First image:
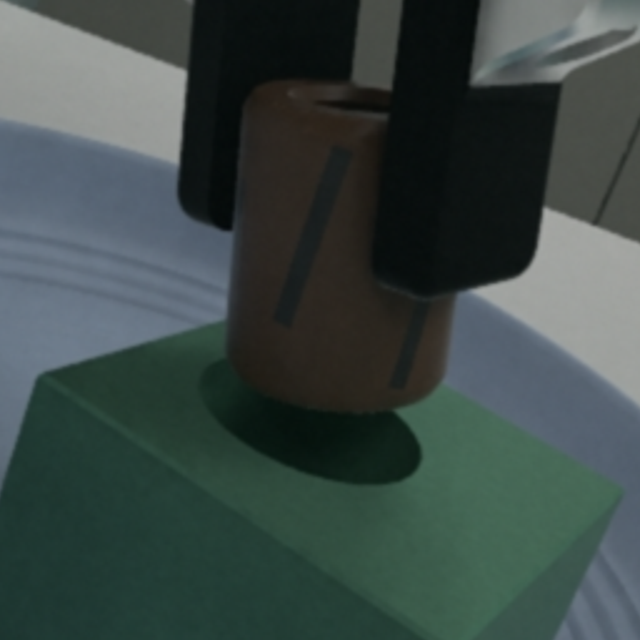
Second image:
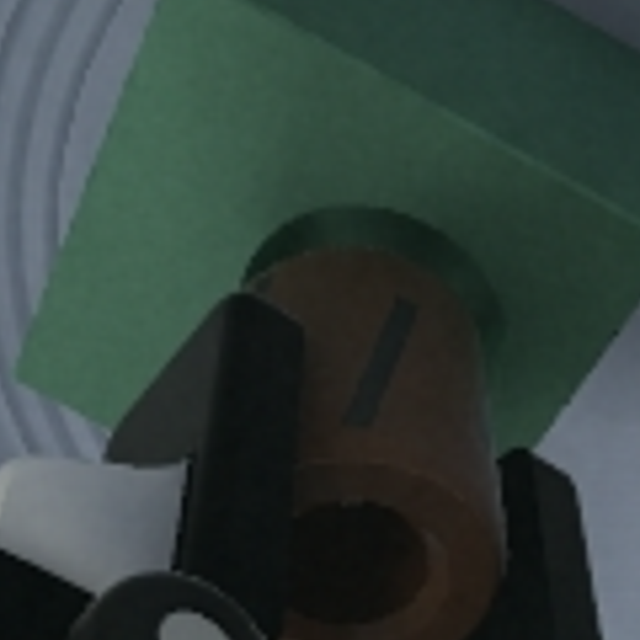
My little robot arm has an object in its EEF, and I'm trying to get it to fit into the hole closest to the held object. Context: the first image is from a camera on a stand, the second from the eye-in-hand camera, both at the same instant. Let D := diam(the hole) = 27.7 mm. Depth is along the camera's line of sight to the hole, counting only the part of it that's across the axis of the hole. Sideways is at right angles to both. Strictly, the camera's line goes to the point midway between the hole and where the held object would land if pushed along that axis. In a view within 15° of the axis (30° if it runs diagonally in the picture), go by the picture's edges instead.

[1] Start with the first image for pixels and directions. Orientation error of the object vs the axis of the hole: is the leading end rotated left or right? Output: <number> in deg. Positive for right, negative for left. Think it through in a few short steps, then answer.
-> Leading end at x=334, y=371
30 mm back along its center line: x=360, y=113
If it were straight, that would be at x=428, y=130
The difference has a component of 69.2 px left
At about 9.23 px/mm, that's 69.2 / 9.23 = 7.5 mm
Its tail end leans asin(7.5 / 30) = 14° that way, so its leading end points right
Final answer: 14
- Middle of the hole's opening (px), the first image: x=311, y=416
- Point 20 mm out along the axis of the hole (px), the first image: x=370, y=264
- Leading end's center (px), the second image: x=348, y=352
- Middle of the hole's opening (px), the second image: x=370, y=328
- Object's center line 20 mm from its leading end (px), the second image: x=347, y=484
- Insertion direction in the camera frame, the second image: [0.22, -0.55, 0.81]
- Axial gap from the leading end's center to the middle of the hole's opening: 7.0 mm
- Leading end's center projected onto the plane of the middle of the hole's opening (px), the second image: x=365, y=315
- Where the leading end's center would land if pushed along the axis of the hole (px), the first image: x=313, y=422
